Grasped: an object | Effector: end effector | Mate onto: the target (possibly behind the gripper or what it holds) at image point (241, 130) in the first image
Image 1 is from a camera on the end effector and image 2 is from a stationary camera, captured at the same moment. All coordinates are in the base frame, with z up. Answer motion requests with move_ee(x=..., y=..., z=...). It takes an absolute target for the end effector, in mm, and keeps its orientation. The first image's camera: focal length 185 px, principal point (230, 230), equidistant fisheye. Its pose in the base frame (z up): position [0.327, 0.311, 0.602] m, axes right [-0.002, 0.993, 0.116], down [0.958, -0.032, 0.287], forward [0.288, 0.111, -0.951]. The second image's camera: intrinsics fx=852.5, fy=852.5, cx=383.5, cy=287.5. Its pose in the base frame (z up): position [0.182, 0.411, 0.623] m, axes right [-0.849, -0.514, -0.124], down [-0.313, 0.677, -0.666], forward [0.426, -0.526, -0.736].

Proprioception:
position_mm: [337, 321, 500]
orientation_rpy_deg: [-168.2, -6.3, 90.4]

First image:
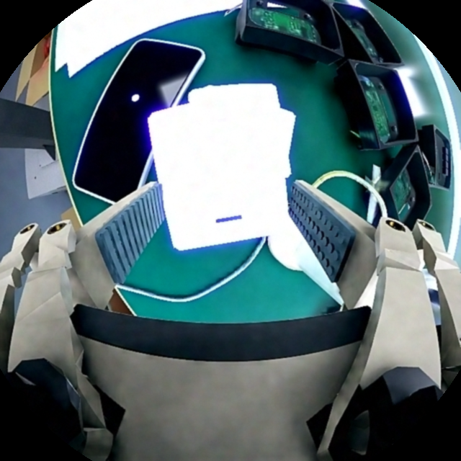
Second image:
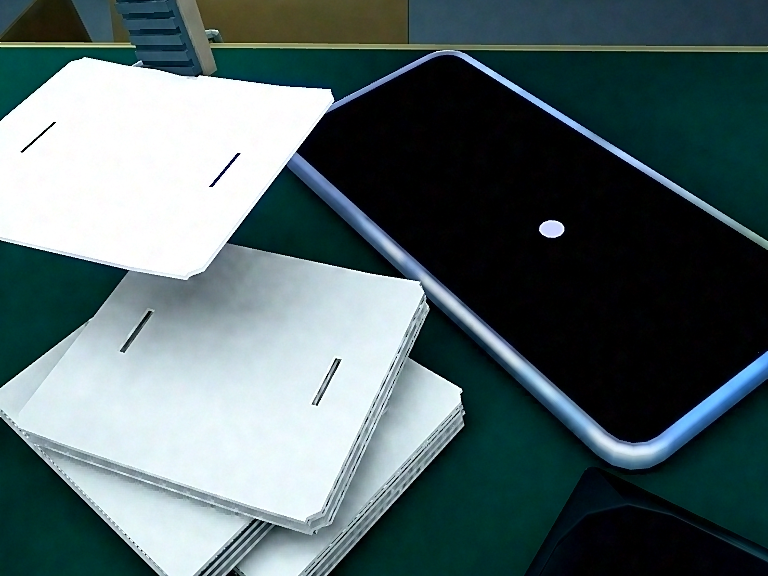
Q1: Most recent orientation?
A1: [-168.2, -6.3, 90.4]
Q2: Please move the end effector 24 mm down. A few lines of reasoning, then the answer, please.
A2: Now at [337, 321, 500]
Move by [0, 0, -24]
x: 337 + 0 = 337
y: 321 + 0 = 321
z: 500 - 24 = 476
So: move_ee(x=337, y=321, z=476)
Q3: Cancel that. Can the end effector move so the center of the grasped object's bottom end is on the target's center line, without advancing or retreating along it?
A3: move_ee(x=306, y=338, z=500)
